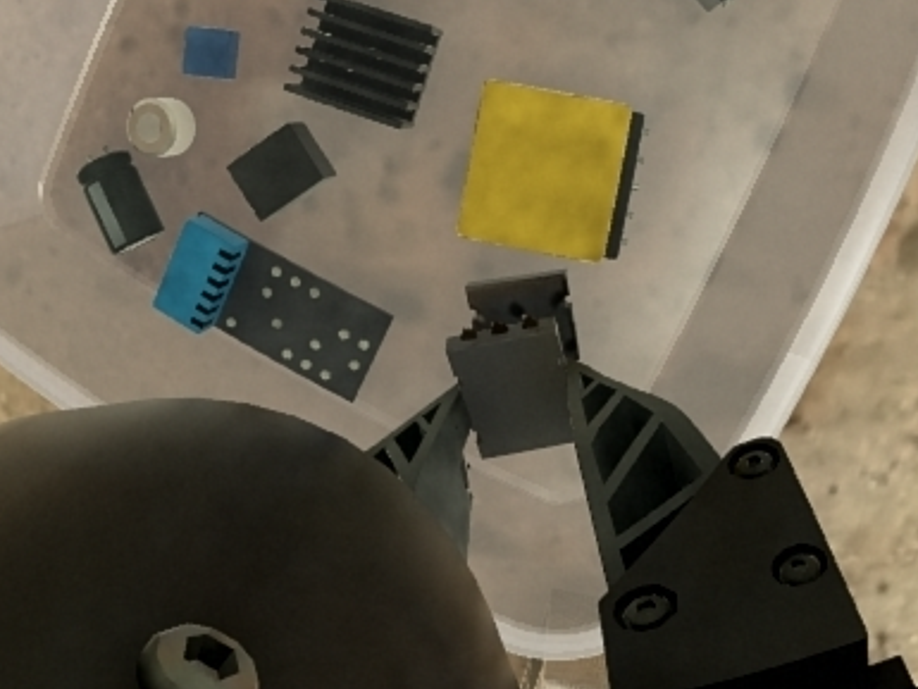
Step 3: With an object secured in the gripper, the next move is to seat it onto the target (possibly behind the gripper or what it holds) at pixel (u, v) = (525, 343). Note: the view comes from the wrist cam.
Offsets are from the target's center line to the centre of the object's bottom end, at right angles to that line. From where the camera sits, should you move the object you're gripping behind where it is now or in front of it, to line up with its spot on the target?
In front
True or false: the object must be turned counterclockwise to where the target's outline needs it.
False
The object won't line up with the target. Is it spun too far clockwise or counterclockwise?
It's spun 4° too far counterclockwise.
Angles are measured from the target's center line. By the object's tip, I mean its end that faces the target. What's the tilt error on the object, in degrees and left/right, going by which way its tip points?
8° left
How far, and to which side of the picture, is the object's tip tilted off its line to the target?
8° to the left
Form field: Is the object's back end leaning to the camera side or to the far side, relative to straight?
The back end leans 14° to the far side.
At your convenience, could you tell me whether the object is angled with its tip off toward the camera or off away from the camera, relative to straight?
Toward
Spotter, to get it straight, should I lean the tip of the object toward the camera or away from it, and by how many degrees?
Away from the camera, 14°
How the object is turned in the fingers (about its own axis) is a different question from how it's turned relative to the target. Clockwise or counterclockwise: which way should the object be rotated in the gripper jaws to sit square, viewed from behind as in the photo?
Counterclockwise
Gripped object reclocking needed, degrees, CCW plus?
+2°
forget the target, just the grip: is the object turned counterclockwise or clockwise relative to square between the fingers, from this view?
clockwise
